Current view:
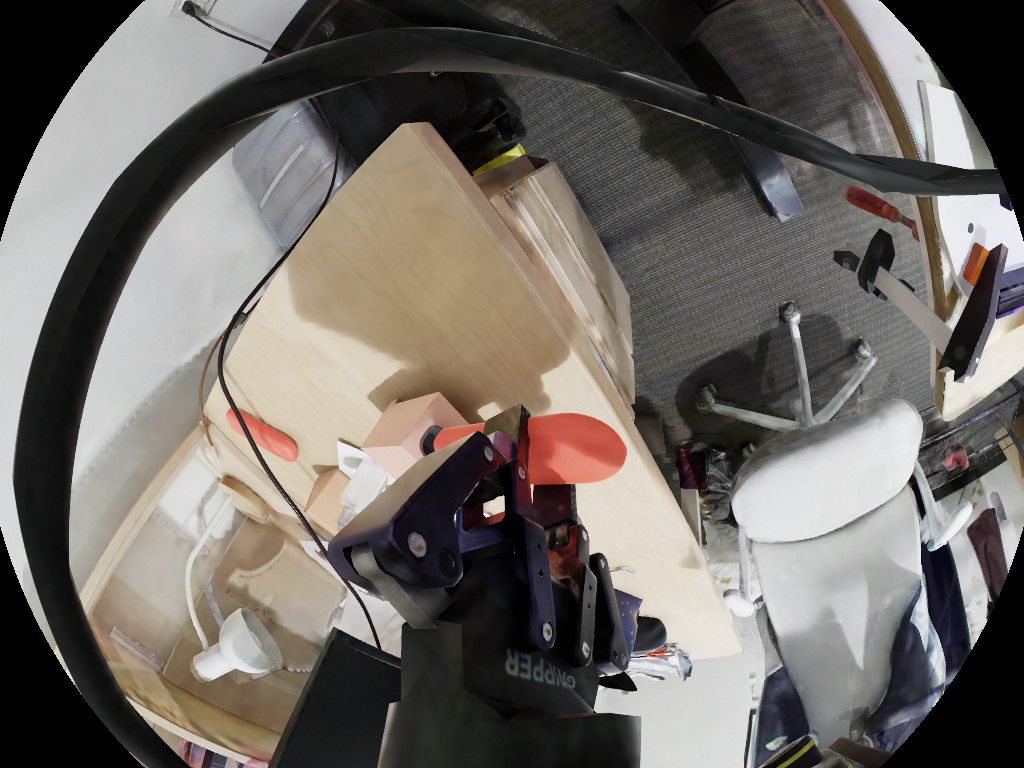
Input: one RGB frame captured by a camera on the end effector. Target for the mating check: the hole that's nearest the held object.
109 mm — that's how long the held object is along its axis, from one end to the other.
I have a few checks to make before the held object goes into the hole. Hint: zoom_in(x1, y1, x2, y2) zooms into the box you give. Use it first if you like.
zoom_in(380, 280, 750, 650)
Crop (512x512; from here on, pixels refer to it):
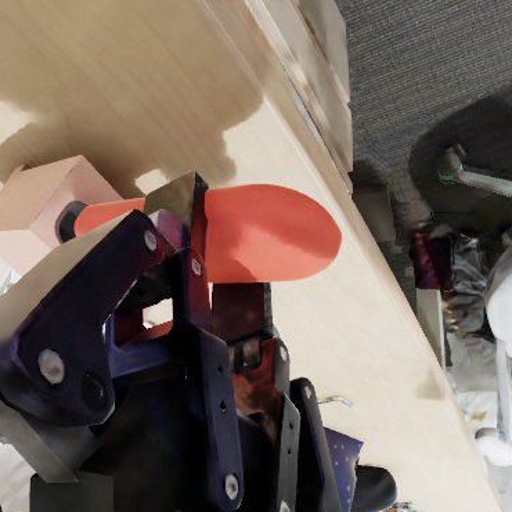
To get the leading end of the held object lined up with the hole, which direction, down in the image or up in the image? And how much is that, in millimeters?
Down, 1 mm
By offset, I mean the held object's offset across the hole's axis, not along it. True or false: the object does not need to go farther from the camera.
False
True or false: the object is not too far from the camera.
True
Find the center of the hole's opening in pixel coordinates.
(96, 246)
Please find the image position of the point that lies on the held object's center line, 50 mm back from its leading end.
(191, 240)
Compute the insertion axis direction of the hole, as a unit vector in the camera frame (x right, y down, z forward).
[-0.71, 0.17, 0.69]
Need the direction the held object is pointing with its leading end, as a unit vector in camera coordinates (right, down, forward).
[-0.70, 0.17, 0.69]
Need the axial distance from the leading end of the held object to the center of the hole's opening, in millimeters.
13 mm
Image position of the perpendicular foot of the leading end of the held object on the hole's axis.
(113, 245)
